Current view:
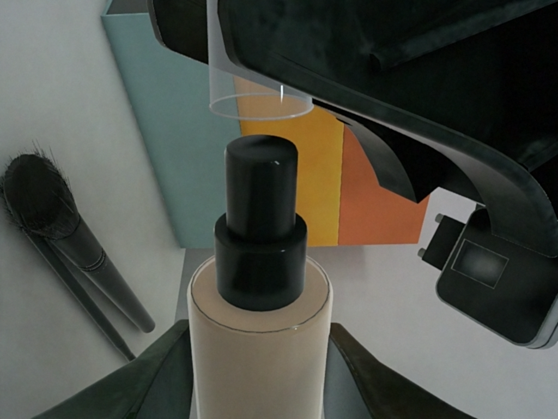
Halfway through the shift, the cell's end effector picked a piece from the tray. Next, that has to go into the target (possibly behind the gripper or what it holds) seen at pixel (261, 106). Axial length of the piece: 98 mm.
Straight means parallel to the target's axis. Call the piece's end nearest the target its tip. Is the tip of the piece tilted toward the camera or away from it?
toward
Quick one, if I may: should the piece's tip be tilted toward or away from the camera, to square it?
Away
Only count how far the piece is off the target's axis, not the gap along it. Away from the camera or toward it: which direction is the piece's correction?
Away from the camera.
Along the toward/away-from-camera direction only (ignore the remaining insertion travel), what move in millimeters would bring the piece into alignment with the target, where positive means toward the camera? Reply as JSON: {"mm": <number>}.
{"mm": -2.9}
